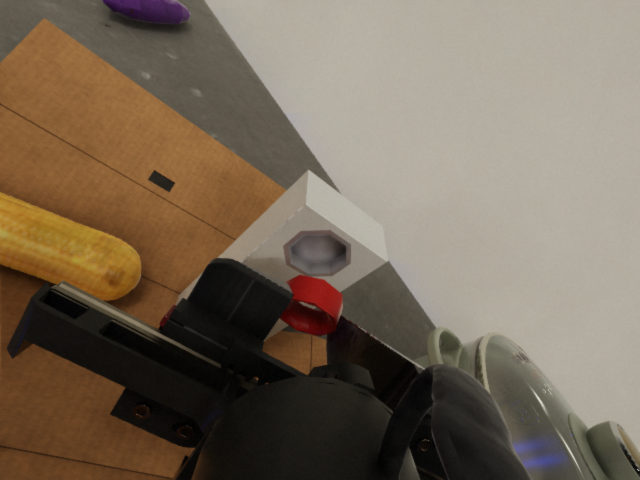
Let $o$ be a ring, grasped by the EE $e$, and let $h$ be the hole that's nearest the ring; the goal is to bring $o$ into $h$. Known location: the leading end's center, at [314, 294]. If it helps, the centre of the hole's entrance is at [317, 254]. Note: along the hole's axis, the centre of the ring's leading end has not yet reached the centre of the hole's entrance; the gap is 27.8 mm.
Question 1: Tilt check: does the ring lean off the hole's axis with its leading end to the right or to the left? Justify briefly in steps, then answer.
Leading end at [314, 294]
10 mm back along its center line: [308, 310]
If it were straight, that would be at [313, 310]
The difference has a component of 5.2 px to the left
At about 1.9 px/mm, that's 5.2 / 1.9 = 2.7 mm
Its tail end leans asin(2.7 / 10) = 16° that way, so its leading end points to the right
Final answer: Right
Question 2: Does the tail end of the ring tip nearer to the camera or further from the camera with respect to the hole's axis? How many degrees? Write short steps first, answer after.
Leading end at [314, 294]
10 mm back along its center line: [308, 310]
If it were straight, that would be at [313, 310]
The difference has a component of 0.7 px further from the camera
At about 1.11 px/mm, that's 0.7 / 1.11 = 0.6 mm
Its tail end leans asin(0.6 / 10) = 3° that way, so its leading end points nearer to the camera
Final answer: Further, 3°
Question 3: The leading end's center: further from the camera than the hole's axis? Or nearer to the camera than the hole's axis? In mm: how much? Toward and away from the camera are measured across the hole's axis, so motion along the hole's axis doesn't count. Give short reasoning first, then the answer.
Leading end at [314, 294], hole at [317, 254]
Gap along the axis ≈ 27.8 mm
Pushed straight in, it lands at [315, 257]
Its miss has a component of 2.8 px further from the camera
Scale that way ≈ 1.15 px/mm
Offset = 2.8 / 1.15 = 2.4 mm
Final answer: Further, 2.4 mm
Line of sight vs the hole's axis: 46°
